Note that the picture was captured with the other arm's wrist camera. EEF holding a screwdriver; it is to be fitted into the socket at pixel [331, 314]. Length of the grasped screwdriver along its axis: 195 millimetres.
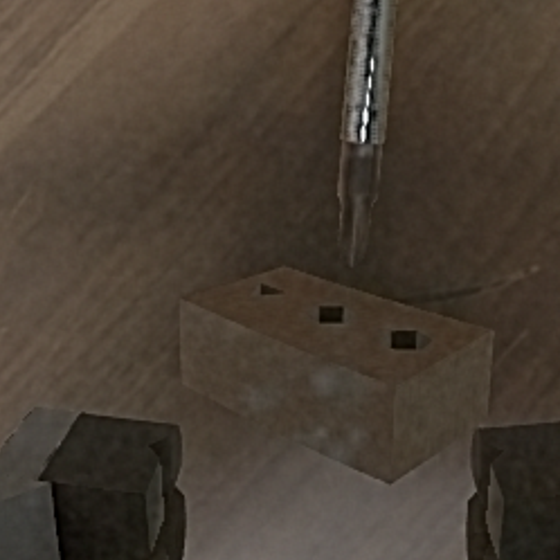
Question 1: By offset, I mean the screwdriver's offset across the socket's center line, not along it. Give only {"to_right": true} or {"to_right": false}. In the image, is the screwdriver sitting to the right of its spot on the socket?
{"to_right": true}
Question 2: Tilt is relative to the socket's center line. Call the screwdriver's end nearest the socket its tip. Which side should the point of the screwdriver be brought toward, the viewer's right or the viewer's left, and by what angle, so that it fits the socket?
The viewer's right, 4°
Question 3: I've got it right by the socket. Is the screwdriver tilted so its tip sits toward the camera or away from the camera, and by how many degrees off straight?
Tip toward the camera, 5°
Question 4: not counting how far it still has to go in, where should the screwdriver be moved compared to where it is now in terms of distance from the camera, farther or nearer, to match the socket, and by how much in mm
nearer, 6 mm
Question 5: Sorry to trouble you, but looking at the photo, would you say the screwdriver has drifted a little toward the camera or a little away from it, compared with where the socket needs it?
away
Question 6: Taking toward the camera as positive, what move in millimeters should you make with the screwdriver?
6 mm
